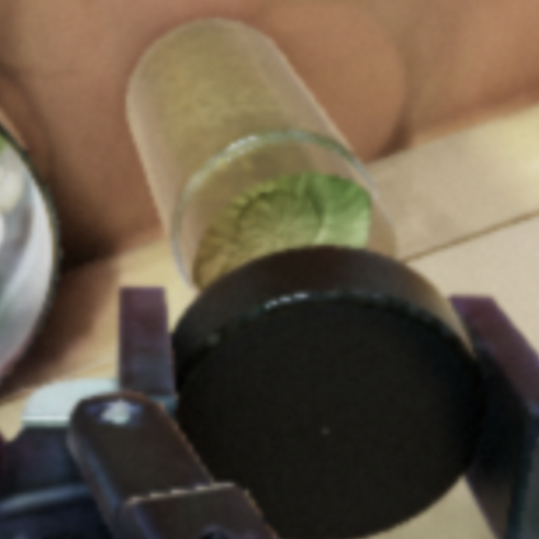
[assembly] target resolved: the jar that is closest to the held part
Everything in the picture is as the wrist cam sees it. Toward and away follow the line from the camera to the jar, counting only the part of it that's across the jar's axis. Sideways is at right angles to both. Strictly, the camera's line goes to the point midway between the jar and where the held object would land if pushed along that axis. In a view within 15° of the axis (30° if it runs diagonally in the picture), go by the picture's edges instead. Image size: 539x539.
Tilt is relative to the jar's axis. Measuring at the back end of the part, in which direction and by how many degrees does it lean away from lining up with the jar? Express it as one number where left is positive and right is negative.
+6.9°
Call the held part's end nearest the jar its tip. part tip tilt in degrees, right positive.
6.9
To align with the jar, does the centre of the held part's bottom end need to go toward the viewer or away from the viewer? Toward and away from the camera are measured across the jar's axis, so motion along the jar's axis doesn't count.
Away
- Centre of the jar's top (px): (278, 234)
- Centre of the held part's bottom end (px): (312, 375)
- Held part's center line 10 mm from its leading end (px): (322, 419)
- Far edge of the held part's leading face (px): (363, 480)
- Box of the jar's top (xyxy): [187, 150, 369, 312]
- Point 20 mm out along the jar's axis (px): (305, 287)
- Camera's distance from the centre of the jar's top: 21.8 cm
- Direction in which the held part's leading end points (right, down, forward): [-0.02, -0.48, 0.88]
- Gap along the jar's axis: 58.8 mm
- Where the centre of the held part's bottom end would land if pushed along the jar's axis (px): (229, 196)
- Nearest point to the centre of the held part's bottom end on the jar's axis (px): (373, 419)
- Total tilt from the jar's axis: 7.4°
